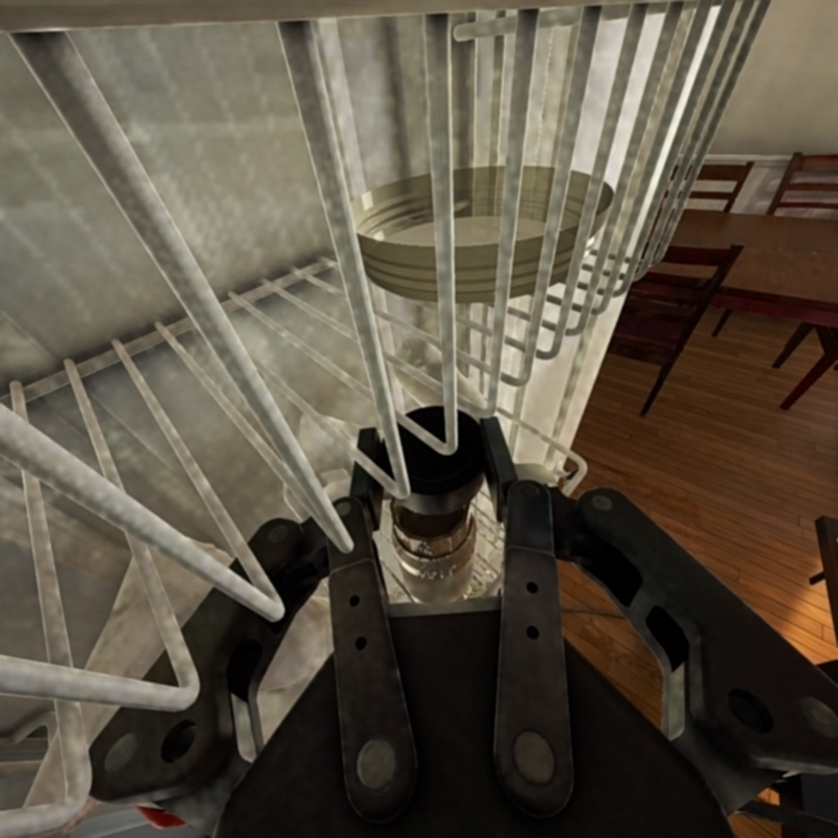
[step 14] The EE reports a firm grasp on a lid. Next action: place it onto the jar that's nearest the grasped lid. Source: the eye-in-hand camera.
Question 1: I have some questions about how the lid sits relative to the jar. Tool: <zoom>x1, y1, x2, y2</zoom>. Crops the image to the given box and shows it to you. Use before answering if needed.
<zoom>340, 410, 510, 580</zoom>
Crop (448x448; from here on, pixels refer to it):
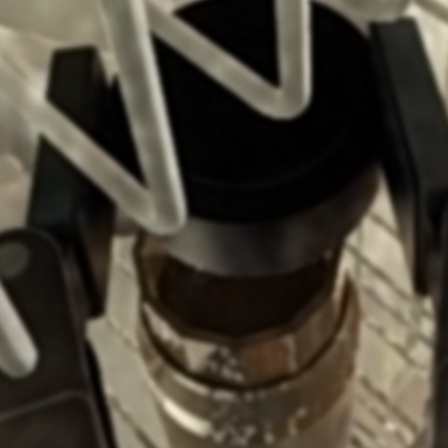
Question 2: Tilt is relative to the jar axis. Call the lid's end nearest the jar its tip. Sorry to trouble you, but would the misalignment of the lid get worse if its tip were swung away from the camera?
Yes
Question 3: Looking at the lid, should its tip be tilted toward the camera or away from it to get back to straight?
toward
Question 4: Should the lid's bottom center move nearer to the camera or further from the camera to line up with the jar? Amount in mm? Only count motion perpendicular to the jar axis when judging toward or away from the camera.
nearer, 5.6 mm
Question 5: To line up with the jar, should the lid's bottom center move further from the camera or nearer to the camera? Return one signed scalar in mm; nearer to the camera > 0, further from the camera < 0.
5.6
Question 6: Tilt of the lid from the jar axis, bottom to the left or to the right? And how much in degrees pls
0°
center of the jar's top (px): (236, 245)
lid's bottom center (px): (251, 154)
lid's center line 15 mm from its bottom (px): (245, 105)
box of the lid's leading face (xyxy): [124, 53, 383, 277]
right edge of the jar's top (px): (342, 230)
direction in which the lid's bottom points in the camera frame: [0.11, 0.64, 0.76]
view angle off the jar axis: 30°
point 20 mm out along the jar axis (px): (226, 183)
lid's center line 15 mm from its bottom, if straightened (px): (245, 99)
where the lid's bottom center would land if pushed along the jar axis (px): (259, 215)
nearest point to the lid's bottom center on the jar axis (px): (226, 186)
